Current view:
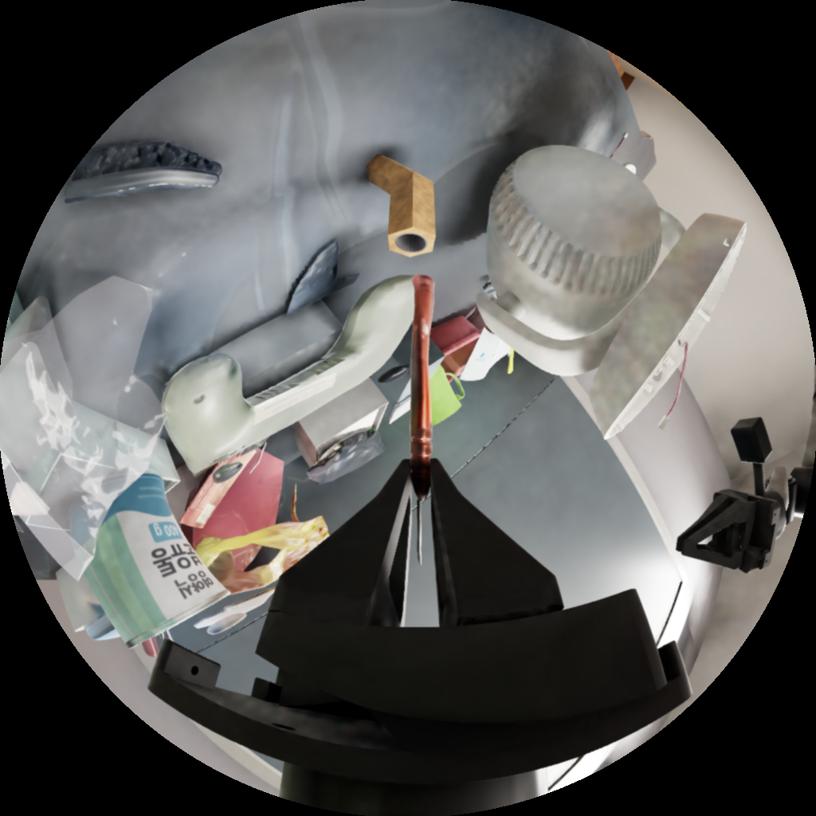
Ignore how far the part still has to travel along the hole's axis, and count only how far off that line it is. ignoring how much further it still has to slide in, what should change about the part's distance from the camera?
make it closer
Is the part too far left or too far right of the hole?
right
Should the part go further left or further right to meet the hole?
left
